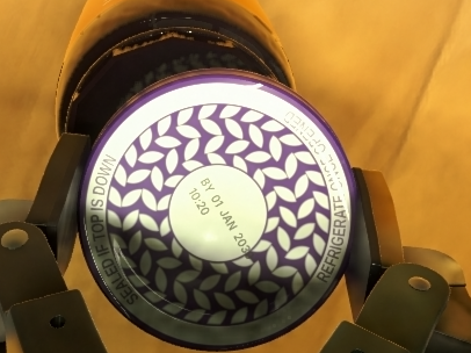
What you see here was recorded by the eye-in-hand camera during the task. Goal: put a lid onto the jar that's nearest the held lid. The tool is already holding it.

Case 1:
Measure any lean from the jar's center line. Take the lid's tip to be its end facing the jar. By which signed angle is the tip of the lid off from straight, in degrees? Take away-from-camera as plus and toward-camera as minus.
+13°

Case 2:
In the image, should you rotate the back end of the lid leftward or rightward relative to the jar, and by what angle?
Rightward, 3°

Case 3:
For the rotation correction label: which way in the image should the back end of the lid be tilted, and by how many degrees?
Right, 3°

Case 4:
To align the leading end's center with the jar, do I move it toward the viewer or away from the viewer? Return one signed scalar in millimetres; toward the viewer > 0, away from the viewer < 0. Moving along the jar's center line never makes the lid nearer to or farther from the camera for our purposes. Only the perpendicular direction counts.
9

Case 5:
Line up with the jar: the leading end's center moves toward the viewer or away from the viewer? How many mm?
toward, 9 mm

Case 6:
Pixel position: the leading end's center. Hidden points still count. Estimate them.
(217, 204)

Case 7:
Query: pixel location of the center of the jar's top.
(180, 149)

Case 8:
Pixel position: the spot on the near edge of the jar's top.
(165, 37)

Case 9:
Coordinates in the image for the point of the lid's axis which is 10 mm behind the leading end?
(217, 215)

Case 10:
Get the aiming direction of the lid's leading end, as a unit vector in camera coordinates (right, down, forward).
[-0.01, -0.07, 1.00]

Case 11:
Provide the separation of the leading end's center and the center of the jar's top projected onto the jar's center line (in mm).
16 mm

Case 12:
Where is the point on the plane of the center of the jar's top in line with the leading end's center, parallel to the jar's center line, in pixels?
(213, 178)
